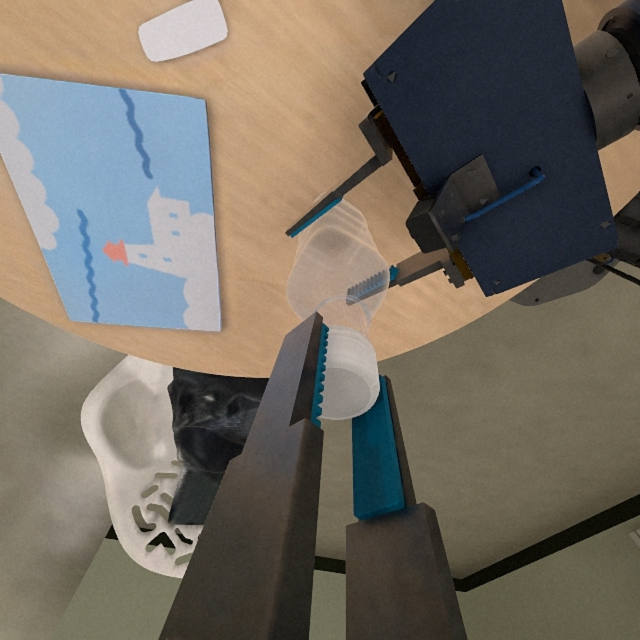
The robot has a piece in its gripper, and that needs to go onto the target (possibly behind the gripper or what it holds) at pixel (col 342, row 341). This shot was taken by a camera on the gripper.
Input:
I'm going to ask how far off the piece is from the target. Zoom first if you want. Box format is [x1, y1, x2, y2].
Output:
[260, 250, 430, 420]
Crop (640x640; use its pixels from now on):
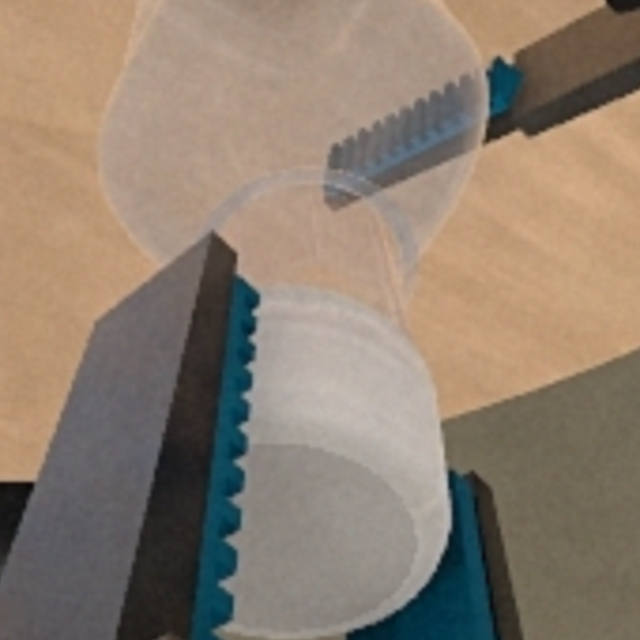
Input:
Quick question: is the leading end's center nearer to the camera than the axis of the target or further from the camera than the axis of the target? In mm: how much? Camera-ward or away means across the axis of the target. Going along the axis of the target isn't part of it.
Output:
Nearer, 8 mm
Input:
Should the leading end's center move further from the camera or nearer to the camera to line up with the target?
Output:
Further
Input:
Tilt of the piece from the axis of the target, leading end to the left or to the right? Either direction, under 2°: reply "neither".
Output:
Right
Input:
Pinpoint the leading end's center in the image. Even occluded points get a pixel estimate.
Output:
[284, 392]
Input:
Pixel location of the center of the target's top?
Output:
[309, 344]
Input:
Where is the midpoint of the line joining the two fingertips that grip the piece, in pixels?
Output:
[301, 414]
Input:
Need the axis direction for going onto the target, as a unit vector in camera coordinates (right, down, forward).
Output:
[0.01, -0.55, 0.84]
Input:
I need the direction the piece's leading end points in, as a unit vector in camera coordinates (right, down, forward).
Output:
[0.07, -0.56, 0.83]
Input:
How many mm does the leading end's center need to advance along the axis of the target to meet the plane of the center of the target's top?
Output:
18 mm
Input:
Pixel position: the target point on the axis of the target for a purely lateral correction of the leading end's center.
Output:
[318, 441]
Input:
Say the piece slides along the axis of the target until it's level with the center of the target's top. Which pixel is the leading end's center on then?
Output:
[278, 298]
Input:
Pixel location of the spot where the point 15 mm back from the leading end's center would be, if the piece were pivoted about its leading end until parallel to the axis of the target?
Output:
[290, 490]
